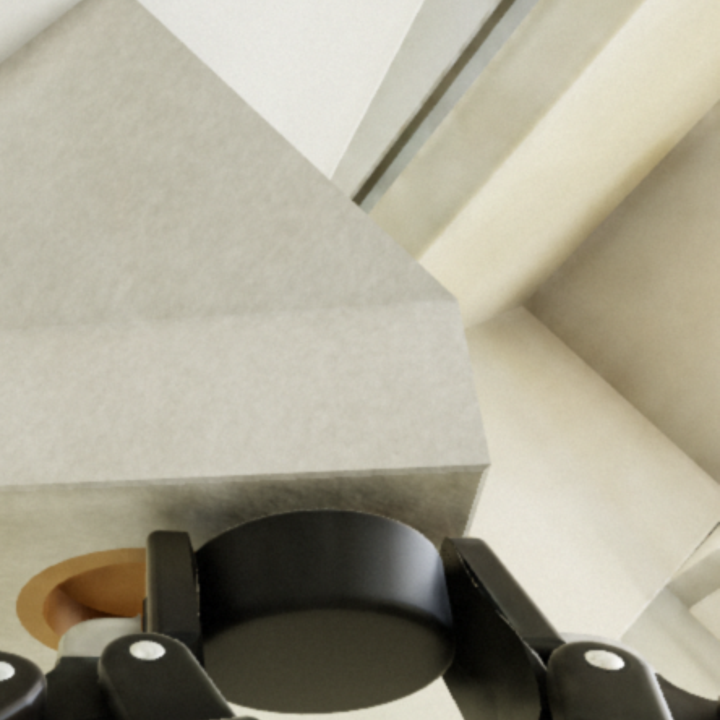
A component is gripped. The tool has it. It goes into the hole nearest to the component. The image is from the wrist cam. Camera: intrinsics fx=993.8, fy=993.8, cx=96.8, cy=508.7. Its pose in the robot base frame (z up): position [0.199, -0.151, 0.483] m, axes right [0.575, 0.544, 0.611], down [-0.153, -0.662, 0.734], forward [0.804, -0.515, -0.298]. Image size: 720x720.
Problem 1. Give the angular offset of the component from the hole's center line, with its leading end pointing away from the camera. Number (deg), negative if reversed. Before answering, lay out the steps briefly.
If it were straight, the component would be seen about 61° from end-on
It's seen about 60° from end-on
Its tail end leans 61 - 60 = 1° towards the camera, so its leading end points away from the camera
=> 1

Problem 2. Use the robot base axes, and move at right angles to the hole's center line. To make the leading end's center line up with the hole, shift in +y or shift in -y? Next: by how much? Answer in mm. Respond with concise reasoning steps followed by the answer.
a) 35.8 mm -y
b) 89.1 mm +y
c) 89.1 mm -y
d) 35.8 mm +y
Move right ≈ -28.3 mm, along [0.47, 0.62, 0.62]
Move away from the camera ≈ 25.4 mm, along [0.66, -0.72, 0.22]
y: -28.3 × 0.62 + 25.4 × -0.72 = -35.8 mm
=> a

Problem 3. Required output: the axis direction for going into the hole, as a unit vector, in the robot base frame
[0.59, 0.31, -0.75]

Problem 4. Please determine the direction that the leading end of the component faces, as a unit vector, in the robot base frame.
[0.59, 0.29, -0.75]

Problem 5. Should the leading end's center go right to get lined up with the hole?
No

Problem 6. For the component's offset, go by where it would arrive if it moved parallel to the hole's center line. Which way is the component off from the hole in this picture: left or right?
right

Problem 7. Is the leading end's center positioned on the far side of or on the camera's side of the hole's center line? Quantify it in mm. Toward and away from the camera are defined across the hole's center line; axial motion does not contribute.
25.4 mm to the camera's side

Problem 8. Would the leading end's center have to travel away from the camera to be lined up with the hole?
Yes
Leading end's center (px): (308, 574)
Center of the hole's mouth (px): (153, 616)
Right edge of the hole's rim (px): (265, 615)
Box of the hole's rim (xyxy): [42, 562, 265, 661]
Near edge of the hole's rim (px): (144, 561)
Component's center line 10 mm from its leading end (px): (313, 627)
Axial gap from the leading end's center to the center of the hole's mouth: 5.0 mm
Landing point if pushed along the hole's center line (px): (306, 548)
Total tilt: 1°
